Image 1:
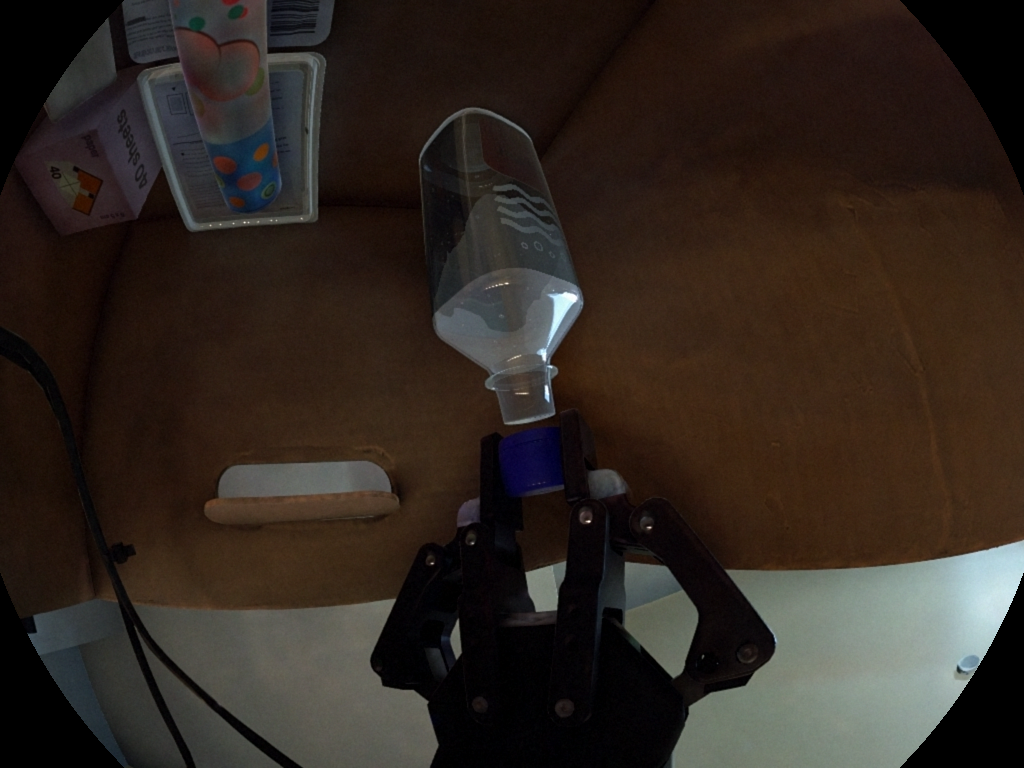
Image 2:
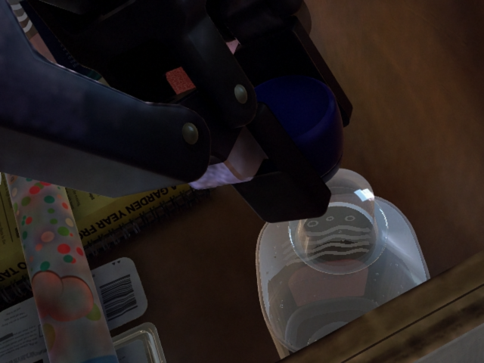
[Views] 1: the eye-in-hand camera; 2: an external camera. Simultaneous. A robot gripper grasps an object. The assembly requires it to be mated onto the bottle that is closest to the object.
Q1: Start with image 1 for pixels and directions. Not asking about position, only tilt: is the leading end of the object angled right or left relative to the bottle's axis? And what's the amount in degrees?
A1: Right, 0.1°
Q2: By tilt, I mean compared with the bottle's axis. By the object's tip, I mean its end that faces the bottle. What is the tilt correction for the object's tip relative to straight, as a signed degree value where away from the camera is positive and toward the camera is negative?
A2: -7.0°
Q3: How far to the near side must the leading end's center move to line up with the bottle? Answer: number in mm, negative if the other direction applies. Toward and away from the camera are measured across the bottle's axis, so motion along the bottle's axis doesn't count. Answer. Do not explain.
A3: -14
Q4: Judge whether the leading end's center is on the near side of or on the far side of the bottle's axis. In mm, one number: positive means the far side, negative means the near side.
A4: -14
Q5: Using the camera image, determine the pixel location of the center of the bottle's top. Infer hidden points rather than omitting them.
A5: (529, 418)
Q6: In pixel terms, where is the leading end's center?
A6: (533, 437)
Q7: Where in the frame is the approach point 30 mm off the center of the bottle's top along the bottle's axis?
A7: (542, 486)
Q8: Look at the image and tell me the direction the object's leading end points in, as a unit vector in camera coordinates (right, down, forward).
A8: [-0.17, -0.91, 0.37]
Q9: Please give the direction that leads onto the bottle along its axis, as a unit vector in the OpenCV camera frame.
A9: [-0.18, -0.95, 0.25]
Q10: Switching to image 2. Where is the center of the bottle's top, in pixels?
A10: (336, 198)
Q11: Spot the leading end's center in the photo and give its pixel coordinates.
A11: (296, 159)
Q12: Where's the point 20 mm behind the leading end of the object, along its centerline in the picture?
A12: (283, 111)
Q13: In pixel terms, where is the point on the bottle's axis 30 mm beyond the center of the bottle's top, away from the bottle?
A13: (333, 135)
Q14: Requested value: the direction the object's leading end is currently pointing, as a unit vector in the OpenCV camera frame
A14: [0.27, 0.62, 0.74]
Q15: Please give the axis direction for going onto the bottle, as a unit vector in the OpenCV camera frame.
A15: [0.18, 0.57, 0.80]
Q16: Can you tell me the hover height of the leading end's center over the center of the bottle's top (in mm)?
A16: 10 mm
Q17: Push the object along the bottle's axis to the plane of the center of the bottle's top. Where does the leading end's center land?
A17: (299, 177)
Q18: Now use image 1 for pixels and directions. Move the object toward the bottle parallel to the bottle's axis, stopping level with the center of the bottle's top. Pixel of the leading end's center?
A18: (528, 413)
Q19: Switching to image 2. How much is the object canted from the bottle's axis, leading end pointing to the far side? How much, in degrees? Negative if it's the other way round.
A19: -4.4
